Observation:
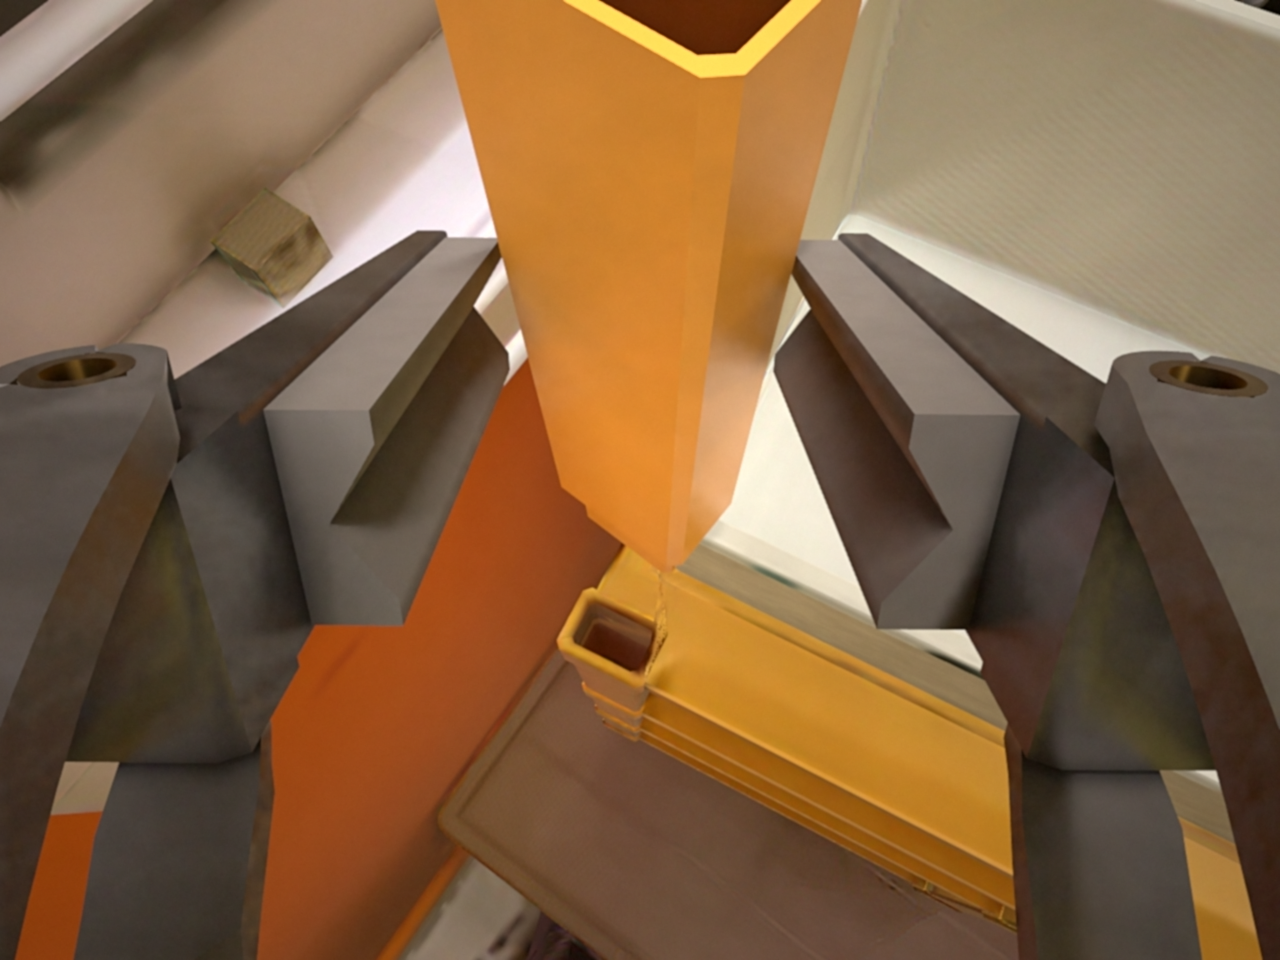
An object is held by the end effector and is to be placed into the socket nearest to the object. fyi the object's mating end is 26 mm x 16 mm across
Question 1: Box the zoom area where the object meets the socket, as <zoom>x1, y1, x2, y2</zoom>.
<zoom>450, 290, 900, 740</zoom>
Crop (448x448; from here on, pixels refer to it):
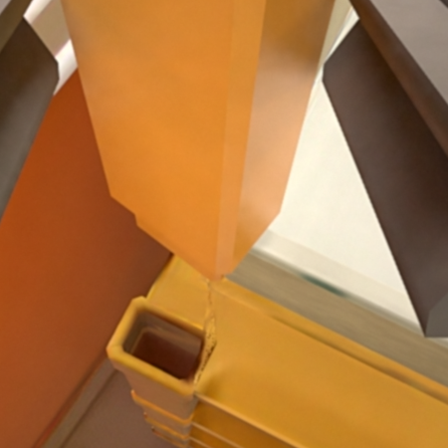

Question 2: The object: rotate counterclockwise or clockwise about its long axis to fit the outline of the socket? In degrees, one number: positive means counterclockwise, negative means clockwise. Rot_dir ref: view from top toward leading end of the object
12

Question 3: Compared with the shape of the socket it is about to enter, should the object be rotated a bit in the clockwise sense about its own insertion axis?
No

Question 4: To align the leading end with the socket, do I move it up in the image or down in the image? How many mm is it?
9.5 mm down

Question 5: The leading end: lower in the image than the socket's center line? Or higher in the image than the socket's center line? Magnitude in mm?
9.5 mm higher

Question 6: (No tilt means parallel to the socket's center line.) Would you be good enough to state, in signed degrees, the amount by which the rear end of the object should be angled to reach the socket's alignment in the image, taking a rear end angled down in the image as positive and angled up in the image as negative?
+3°

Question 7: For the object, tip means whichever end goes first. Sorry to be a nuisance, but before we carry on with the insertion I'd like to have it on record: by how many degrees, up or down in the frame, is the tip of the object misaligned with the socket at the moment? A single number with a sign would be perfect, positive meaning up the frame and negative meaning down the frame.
-3°

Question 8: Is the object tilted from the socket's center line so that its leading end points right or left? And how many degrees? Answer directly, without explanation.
1 deg right

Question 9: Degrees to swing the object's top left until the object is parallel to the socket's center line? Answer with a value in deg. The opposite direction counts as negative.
-1

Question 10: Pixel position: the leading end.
(194,228)

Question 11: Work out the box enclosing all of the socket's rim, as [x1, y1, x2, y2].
[118, 308, 204, 383]

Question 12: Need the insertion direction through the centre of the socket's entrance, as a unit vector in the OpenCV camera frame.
[-0.01, 0.34, 0.94]

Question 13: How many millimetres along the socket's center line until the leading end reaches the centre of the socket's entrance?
Can't tell exactly from nearly end-on: roughly 99 to 131 mm. A look from the side would help.

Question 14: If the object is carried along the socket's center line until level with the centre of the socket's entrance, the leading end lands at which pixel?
(188,320)
